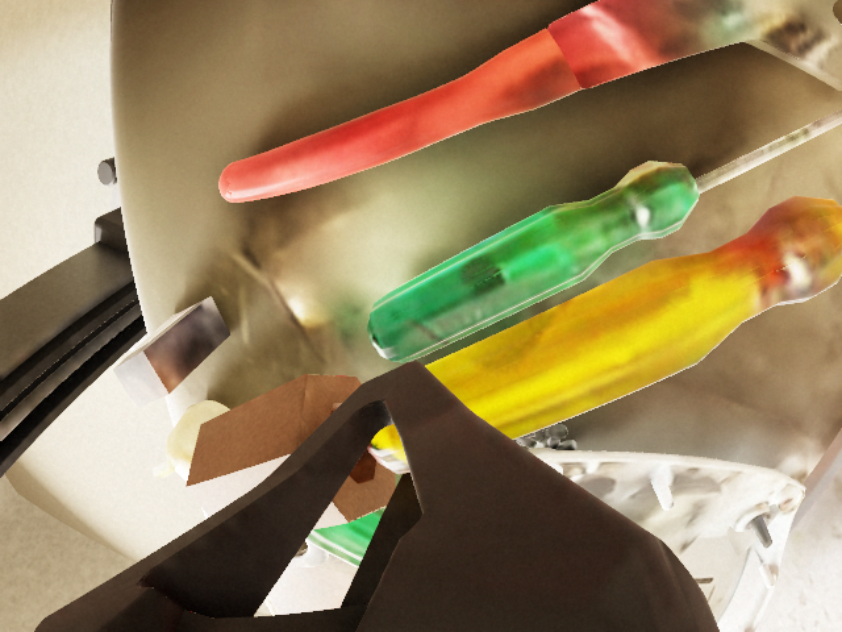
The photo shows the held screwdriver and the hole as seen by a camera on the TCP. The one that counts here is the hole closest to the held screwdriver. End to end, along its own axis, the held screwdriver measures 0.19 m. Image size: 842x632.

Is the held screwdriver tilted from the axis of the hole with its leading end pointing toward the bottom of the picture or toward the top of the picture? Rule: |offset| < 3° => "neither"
neither
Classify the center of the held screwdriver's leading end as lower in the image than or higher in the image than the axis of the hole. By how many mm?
0 mm
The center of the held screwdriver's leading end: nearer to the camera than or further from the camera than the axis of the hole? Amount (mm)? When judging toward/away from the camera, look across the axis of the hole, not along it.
6 mm nearer
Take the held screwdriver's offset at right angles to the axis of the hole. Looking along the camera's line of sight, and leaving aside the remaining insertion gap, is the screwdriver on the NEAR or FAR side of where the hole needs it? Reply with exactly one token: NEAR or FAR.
NEAR
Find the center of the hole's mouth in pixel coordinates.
[353, 442]
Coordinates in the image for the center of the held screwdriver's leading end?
[375, 437]
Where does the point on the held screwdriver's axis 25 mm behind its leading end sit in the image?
[472, 401]
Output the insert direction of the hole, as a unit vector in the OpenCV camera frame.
[-0.84, 0.41, 0.36]
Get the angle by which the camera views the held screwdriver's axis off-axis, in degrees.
57
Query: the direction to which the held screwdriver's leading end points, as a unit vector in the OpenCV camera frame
[-0.84, 0.40, 0.37]
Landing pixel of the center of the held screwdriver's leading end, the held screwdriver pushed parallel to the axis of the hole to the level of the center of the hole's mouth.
[340, 449]
